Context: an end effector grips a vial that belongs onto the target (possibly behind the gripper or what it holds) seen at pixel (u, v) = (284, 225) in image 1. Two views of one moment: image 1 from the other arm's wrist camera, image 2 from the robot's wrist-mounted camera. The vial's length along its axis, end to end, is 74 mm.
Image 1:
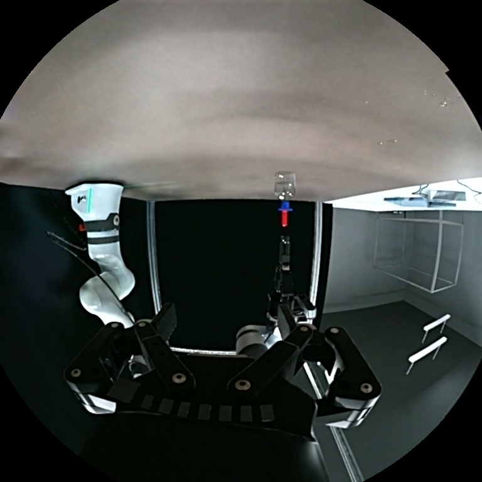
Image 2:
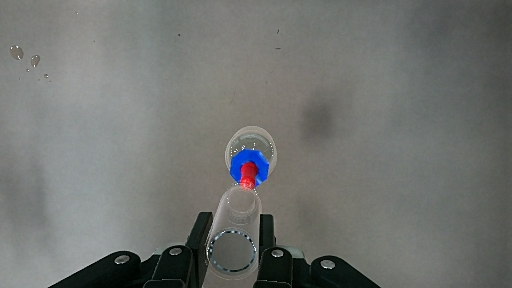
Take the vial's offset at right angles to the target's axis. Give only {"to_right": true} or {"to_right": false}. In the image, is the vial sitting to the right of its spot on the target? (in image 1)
{"to_right": true}
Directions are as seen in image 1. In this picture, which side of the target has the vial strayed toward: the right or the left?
It has strayed toward the right.
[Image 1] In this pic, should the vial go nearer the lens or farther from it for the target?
Farther
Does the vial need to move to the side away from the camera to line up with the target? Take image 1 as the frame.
Yes
